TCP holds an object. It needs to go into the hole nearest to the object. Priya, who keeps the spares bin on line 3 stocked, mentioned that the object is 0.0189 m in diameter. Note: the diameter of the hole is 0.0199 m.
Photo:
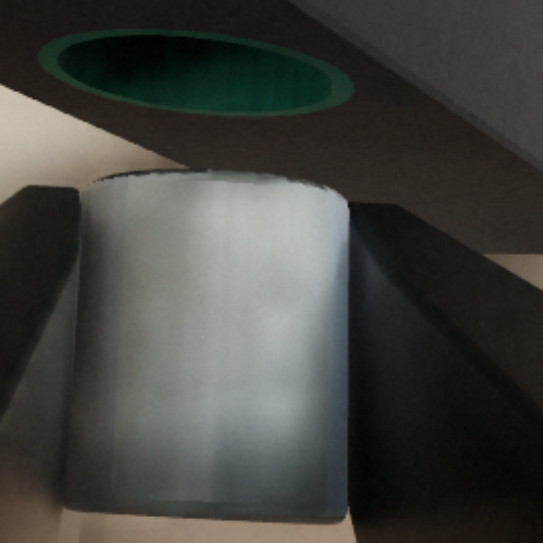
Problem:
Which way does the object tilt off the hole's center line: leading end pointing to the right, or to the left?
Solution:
Left
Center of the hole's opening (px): (194, 76)
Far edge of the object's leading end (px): (209, 217)
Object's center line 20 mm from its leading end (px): (202, 494)
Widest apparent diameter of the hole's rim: 277 px
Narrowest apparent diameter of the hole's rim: 71 px
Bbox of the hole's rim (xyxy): [57, 35, 333, 112]
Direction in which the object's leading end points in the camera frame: [0.05, -0.95, 0.32]
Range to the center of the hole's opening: 11.1 cm
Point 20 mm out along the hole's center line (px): (165, 360)
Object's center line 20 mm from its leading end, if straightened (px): (183, 492)
